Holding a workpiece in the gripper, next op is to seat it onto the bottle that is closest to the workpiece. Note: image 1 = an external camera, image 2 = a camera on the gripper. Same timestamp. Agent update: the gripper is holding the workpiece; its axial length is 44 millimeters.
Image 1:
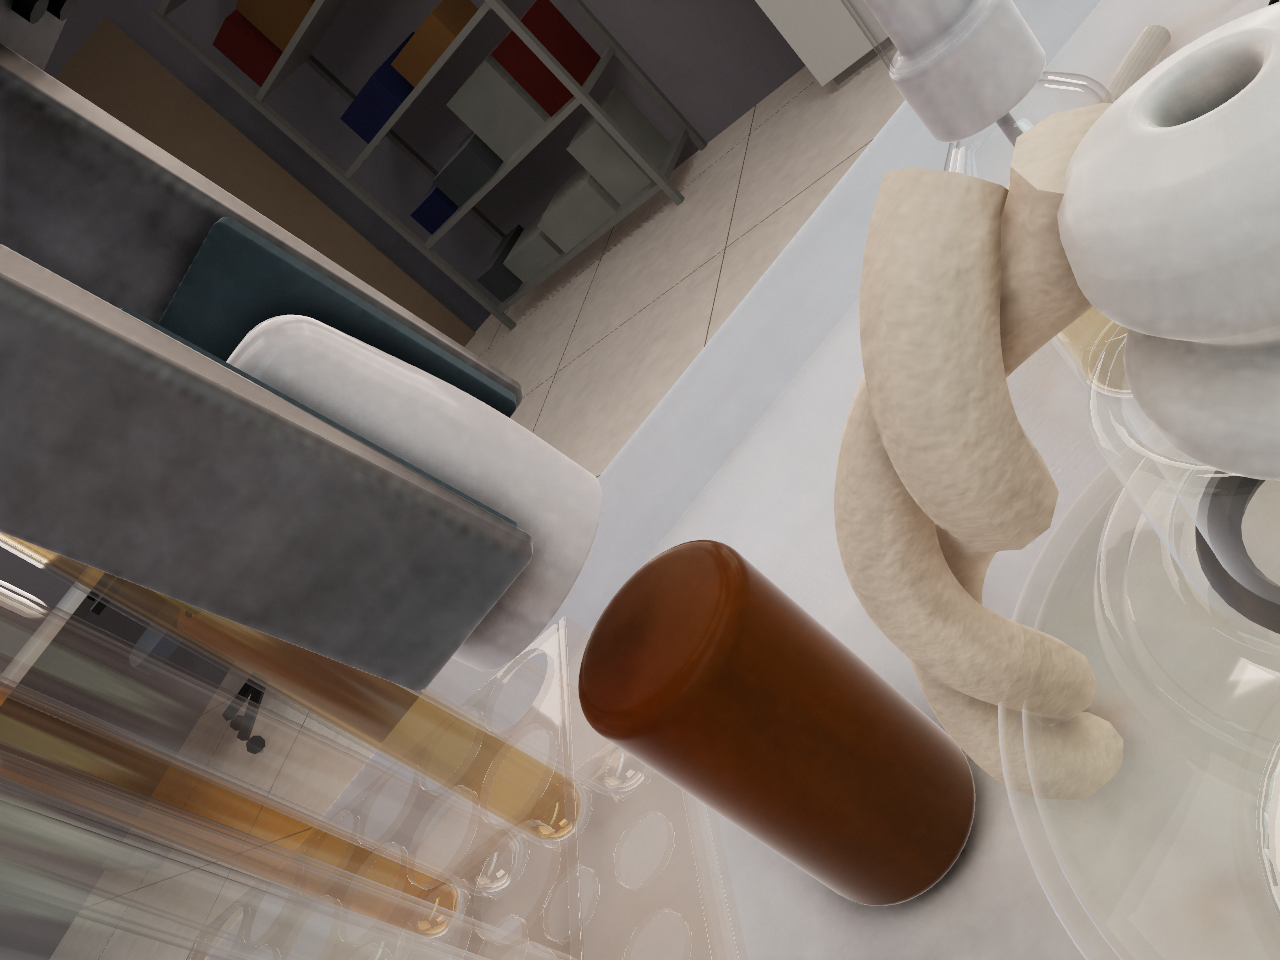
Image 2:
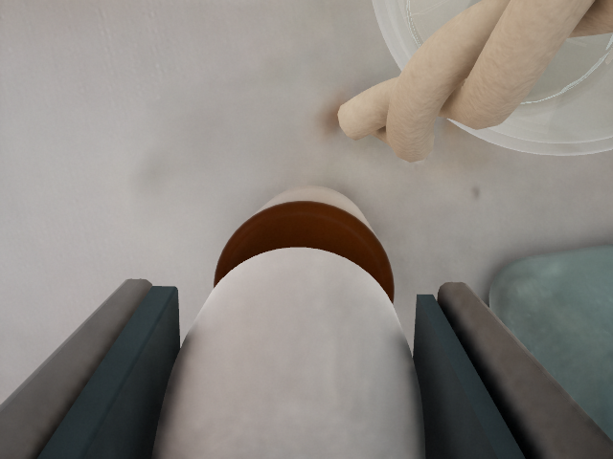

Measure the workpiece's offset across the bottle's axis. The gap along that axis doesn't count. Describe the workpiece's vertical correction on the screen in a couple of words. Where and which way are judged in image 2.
Move it up
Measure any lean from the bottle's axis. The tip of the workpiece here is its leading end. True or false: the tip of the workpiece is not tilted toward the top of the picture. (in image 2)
False
